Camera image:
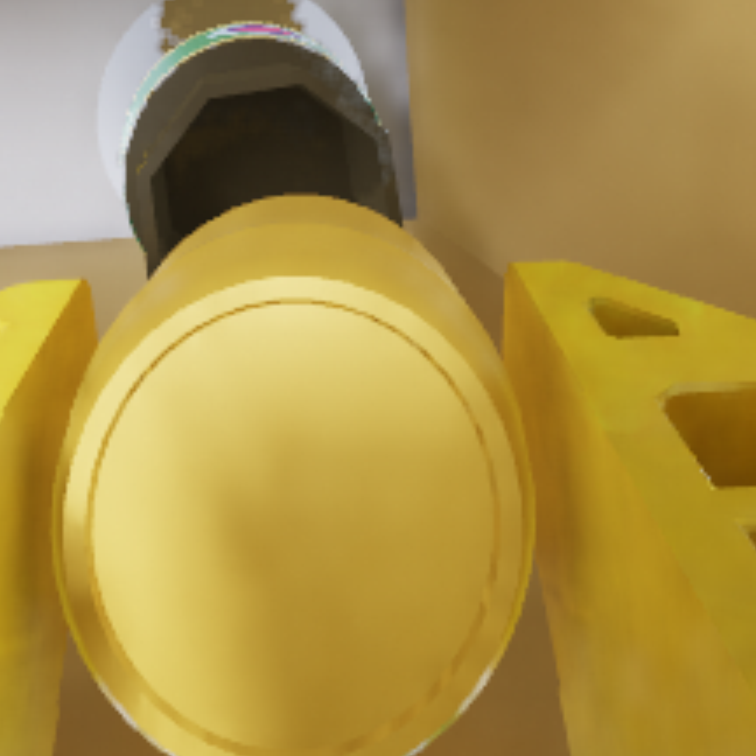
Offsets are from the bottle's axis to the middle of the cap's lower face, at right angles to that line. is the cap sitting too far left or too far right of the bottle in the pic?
too far right

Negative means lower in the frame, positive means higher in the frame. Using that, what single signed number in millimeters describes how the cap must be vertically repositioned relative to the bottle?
+15 mm

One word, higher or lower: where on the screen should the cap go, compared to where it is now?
higher

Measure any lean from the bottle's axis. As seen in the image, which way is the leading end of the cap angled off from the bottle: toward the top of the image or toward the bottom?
bottom

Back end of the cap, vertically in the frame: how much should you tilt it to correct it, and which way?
2°, down

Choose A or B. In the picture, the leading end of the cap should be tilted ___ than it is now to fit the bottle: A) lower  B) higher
B

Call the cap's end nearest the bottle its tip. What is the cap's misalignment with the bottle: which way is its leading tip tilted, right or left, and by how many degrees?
Right, 6 degrees

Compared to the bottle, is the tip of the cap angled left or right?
Right.

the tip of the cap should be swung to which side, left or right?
left
